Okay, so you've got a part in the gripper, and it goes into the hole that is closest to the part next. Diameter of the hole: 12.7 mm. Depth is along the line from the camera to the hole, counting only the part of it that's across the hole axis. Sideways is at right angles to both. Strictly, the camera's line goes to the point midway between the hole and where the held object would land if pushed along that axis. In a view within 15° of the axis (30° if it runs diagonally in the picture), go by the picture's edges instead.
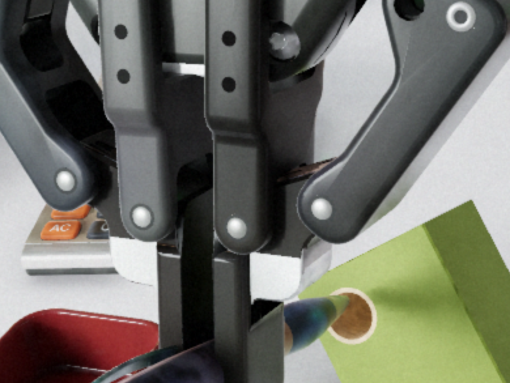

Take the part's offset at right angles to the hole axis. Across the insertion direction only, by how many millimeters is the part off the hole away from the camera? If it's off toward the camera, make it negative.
-4.8 mm

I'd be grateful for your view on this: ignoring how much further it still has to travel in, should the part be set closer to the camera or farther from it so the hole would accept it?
farther

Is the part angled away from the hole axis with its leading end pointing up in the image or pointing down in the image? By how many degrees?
1 degree down
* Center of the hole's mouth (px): (349, 315)
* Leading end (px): (345, 300)
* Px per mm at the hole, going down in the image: 3.8
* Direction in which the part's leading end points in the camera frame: [0.44, -0.12, 0.89]
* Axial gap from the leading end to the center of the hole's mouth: 7.6 mm
